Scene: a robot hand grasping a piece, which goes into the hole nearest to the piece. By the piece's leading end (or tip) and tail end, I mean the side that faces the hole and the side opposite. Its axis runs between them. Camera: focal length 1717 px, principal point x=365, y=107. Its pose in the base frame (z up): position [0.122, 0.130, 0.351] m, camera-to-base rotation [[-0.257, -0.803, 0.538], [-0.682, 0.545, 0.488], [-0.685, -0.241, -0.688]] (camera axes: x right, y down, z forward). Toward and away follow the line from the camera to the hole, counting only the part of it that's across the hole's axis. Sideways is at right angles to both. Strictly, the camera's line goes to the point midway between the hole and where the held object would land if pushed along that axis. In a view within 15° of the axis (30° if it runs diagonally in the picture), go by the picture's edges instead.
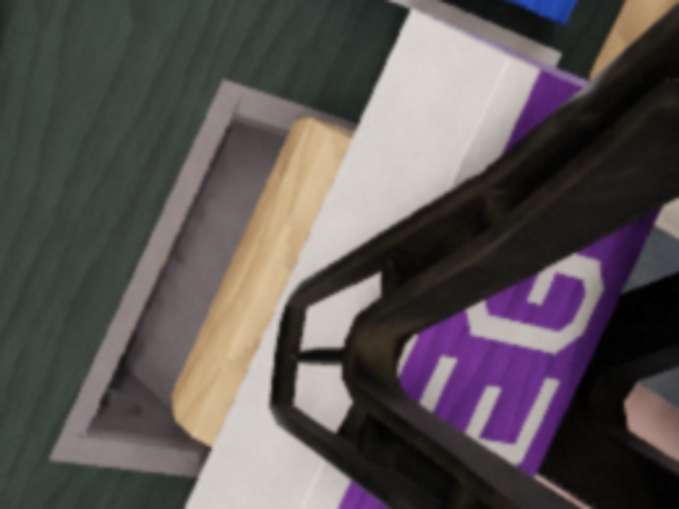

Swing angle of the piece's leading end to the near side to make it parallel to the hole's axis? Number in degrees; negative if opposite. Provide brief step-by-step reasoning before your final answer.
Leading end at x=277, y=269
30 mm back along its center line: x=430, y=382
If it were straight, that would be at x=430, y=386
The difference has a component of 2.7 px to the near side
At about 5.64 px/mm, that's 2.7 / 5.64 = 0.5 mm
Its tail end leans asin(0.5 / 30) = 1° that way, so its leading end points to the far side
So: +1
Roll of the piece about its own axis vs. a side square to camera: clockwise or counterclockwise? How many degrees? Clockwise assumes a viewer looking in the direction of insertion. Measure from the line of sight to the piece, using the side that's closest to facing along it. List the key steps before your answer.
Across its leading end, its midline runs from x=215, y=407 to x=340, y=128
Square to the camera, that would run from x=184, y=396 to x=368, y=144
So it's rolled about 17° counterclockwise
So: 17 degrees counterclockwise
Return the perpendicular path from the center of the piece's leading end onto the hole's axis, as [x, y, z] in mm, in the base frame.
[-2.8, 4.1, 4.8]
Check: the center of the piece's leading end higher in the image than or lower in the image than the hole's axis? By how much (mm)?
6.2 mm higher
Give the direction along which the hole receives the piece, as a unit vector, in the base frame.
[0.83, 0.56, 0.01]
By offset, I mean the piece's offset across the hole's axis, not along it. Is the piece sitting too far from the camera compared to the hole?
Yes
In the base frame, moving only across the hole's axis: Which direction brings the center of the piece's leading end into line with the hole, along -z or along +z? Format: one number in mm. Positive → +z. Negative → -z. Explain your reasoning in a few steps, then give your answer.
Move toward the bottom of the picture ≈ 6.2 mm, along [-0.53, 0.78, 0.31]
Move to the far side ≈ -3.0 mm, along [-0.16, 0.27, -0.95]
z: 6.2 × 0.31 + -3.0 × -0.95 = 4.8 mm
So: +4.8
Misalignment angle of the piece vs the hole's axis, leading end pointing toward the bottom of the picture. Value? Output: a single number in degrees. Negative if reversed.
+1
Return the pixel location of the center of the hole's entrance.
x=222, y=291
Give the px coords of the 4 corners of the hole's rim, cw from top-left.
x=233, y=117, x=351, y=155, x=213, y=450, x=87, y=433
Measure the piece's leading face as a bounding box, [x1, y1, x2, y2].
[164, 113, 385, 414]
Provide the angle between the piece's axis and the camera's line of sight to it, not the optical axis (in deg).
45
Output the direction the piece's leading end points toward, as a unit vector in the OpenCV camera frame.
[-0.60, -0.35, 0.72]
